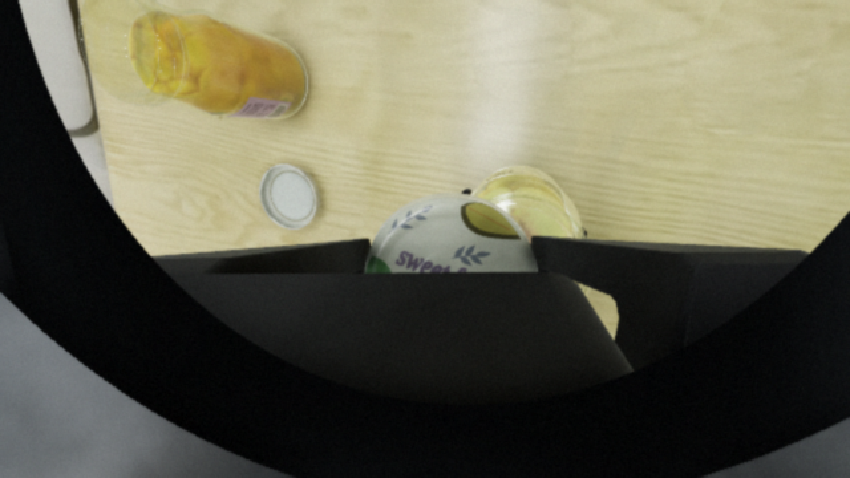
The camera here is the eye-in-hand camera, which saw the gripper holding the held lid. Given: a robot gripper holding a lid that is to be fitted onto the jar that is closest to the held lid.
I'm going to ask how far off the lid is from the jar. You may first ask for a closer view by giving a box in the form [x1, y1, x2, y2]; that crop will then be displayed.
[180, 28, 630, 478]
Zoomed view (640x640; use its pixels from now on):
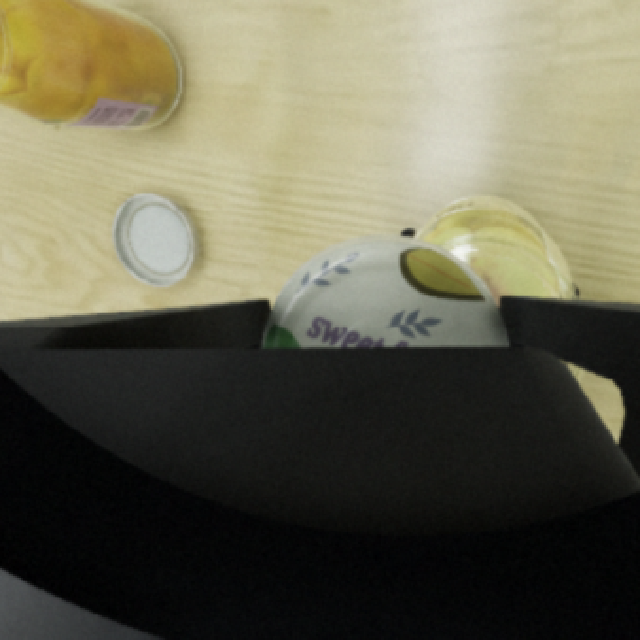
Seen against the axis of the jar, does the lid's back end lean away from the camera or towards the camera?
Towards
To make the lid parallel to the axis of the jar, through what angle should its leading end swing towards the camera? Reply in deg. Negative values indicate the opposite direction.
3
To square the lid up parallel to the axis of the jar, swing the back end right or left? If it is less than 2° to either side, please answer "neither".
Left
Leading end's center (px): [383, 351]
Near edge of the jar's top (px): [505, 249]
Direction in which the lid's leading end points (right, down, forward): [0.09, -0.28, 0.96]
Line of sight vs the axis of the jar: 22°
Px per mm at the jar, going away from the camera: 3.6
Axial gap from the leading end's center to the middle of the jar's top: 8 mm
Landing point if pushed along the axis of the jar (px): [389, 339]
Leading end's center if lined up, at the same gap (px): [473, 362]
